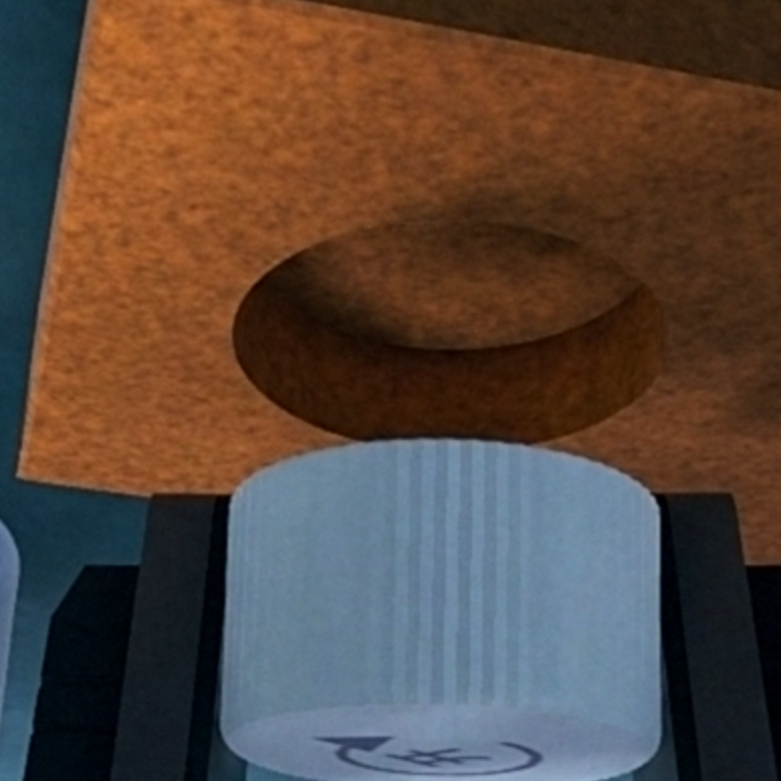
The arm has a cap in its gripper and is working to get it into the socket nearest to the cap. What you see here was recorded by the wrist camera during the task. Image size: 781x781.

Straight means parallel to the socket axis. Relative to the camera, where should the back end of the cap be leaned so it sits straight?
Toward the camera
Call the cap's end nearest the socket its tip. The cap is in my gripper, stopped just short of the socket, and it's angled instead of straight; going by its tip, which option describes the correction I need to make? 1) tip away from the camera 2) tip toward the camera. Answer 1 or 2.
1
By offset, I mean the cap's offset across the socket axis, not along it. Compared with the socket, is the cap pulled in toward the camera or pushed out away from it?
Pulled in
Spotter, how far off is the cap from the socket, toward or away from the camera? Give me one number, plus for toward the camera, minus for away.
+9 mm
